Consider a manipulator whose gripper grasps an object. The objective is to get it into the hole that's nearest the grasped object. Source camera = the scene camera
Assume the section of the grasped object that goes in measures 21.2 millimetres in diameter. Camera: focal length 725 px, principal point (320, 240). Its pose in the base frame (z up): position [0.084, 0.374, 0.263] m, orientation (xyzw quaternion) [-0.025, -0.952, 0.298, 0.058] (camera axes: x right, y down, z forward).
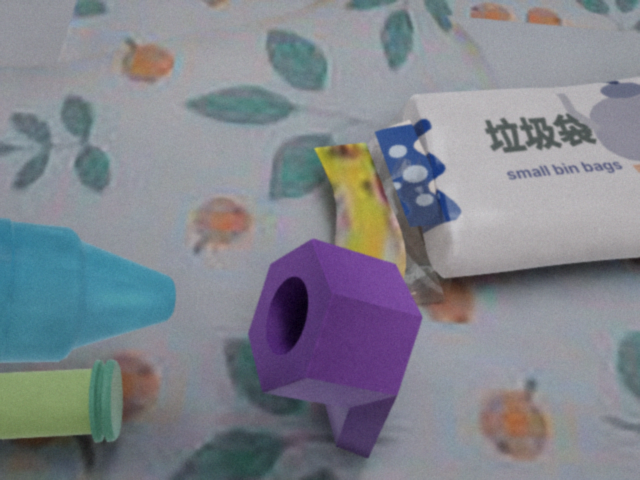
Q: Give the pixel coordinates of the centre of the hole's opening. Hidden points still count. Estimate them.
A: (286, 315)
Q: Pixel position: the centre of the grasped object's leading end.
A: (169, 298)
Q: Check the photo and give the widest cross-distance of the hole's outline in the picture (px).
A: 80 px
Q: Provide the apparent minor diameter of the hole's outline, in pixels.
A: 38 px
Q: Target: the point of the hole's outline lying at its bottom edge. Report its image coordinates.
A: (276, 354)
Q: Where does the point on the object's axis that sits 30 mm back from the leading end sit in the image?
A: (44, 292)
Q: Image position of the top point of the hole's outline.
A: (295, 276)
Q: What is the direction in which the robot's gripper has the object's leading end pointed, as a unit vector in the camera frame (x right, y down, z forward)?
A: [0.88, 0.08, 0.47]
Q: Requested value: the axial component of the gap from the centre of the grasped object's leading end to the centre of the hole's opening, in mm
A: 34.7 mm
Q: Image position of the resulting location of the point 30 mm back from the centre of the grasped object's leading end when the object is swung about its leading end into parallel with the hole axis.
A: (49, 270)
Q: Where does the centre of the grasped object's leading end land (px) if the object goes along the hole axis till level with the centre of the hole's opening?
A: (287, 326)
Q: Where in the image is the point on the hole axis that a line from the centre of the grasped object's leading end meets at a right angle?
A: (170, 287)
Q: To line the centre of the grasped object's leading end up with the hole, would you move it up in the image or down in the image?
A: up
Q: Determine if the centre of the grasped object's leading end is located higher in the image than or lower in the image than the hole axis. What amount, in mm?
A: lower, 2.8 mm
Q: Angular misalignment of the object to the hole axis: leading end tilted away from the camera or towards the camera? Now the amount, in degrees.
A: towards, 2.5°
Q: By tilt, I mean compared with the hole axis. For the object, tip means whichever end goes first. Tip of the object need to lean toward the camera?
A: No
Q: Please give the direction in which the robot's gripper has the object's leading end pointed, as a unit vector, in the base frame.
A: [-0.93, -0.13, -0.35]
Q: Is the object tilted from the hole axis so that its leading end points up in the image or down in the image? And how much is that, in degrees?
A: up, 10.2°
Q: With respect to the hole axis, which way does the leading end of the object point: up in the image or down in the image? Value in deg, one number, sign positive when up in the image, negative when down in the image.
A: +10.2
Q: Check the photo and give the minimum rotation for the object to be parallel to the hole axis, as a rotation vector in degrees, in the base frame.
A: [3, -8, -6]
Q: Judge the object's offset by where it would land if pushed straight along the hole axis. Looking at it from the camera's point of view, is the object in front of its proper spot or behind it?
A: front
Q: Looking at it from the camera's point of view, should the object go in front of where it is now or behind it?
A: behind
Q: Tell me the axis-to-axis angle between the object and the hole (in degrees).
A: 10.5°
